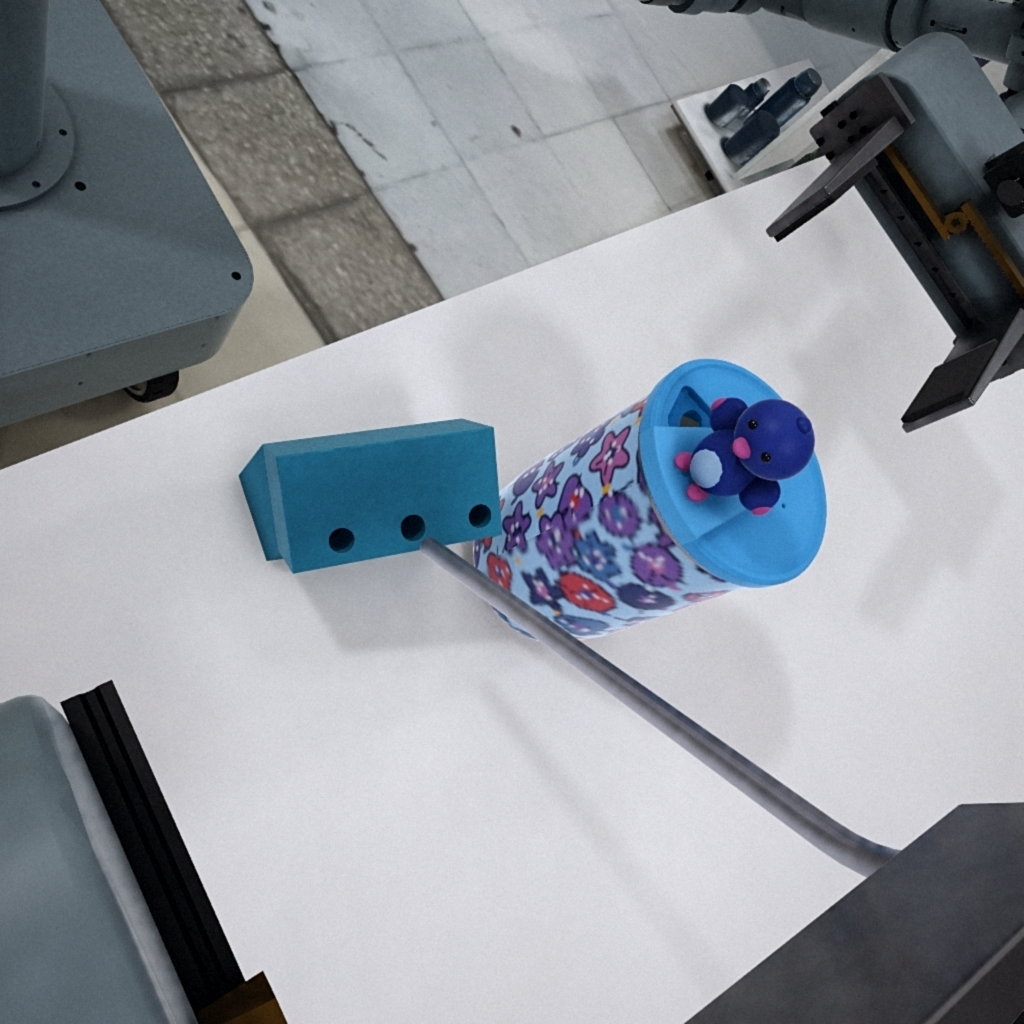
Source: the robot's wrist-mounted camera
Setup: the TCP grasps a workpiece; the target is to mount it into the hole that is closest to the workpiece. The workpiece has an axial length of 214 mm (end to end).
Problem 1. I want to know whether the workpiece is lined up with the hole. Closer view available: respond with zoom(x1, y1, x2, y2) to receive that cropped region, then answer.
zoom(350, 480, 480, 610)
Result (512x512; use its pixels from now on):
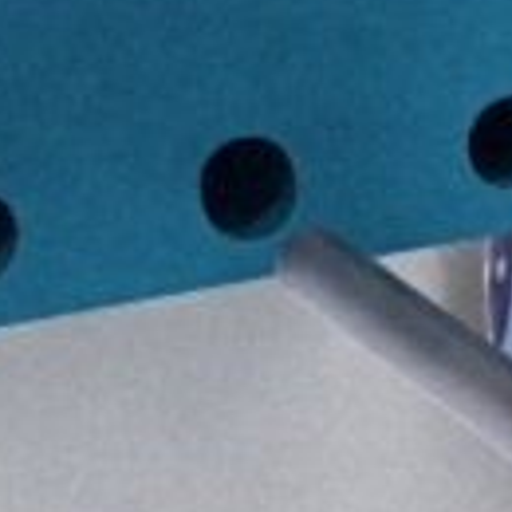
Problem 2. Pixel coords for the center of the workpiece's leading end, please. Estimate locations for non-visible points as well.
(306, 258)
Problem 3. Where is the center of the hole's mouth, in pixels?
(248, 189)
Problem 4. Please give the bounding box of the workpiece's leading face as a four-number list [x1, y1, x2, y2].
[273, 222, 339, 294]
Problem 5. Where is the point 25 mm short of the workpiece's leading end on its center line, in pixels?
(473, 368)
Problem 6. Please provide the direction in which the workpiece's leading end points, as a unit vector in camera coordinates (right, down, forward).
[-0.57, -0.29, 0.77]
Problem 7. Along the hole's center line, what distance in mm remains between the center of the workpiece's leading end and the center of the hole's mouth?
24.9 mm
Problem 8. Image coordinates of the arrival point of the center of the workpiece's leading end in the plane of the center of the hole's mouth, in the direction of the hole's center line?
(218, 191)
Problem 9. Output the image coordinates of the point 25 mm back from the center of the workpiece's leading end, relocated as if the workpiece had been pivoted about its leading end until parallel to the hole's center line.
(412, 338)
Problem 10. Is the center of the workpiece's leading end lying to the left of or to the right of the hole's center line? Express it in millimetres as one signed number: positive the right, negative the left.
-2.7
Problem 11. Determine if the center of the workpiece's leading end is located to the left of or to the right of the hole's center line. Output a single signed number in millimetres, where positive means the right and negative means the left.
-2.7
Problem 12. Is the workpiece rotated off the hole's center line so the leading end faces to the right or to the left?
left
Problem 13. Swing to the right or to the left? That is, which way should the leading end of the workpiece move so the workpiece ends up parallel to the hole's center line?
right
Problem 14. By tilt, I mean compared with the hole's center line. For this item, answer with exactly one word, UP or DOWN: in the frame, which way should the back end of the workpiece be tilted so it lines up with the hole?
UP
